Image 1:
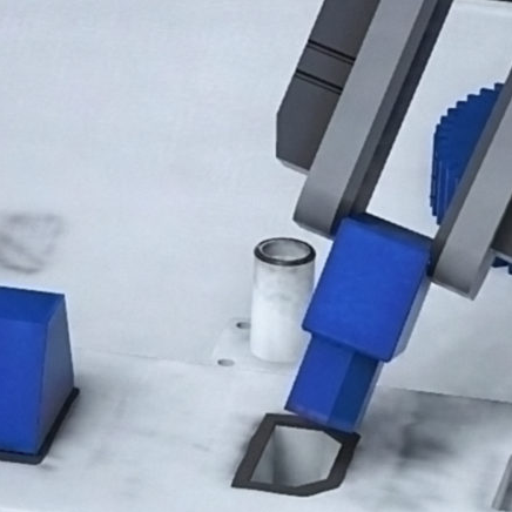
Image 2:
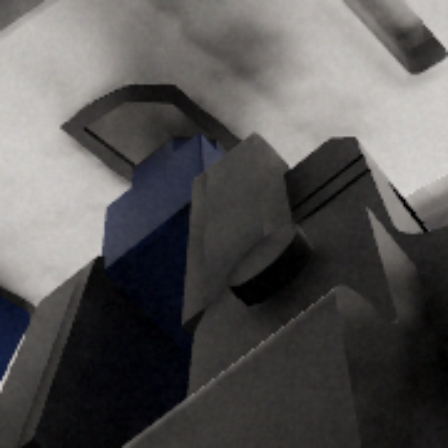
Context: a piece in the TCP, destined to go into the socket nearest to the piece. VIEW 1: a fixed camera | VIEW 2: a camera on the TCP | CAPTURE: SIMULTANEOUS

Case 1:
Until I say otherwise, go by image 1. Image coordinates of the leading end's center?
[323, 416]
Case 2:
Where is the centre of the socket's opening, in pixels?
[298, 454]
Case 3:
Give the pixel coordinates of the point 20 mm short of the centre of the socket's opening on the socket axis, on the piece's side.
[305, 314]
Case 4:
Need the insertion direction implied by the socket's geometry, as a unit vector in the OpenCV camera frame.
[-0.07, 0.88, 0.46]
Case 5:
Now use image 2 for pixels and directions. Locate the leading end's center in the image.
[217, 201]
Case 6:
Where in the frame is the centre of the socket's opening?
[172, 152]
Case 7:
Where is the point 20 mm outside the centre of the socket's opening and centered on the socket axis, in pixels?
[182, 298]
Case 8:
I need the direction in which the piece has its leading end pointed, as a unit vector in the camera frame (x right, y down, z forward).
[-0.11, -0.47, 0.88]
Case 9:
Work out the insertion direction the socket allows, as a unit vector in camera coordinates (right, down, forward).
[-0.12, -0.81, 0.58]
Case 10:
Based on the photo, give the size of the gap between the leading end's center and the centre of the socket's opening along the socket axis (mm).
7.3
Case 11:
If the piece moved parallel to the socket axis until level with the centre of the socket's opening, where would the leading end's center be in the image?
[213, 151]
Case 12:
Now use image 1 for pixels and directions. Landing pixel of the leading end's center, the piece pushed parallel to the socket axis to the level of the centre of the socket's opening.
[320, 467]
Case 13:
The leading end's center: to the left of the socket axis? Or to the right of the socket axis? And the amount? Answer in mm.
3.0 mm right
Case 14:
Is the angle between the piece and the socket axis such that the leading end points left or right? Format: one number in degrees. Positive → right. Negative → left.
-18
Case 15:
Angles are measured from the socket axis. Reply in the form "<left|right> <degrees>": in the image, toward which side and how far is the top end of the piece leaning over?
right 18
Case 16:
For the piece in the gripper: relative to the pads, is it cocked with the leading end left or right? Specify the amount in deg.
2 degrees right
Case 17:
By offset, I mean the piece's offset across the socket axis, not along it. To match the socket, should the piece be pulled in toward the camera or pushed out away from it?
Pushed out
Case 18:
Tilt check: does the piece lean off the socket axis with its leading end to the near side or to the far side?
Near side
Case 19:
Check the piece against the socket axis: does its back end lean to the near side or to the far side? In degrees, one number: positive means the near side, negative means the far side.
-19
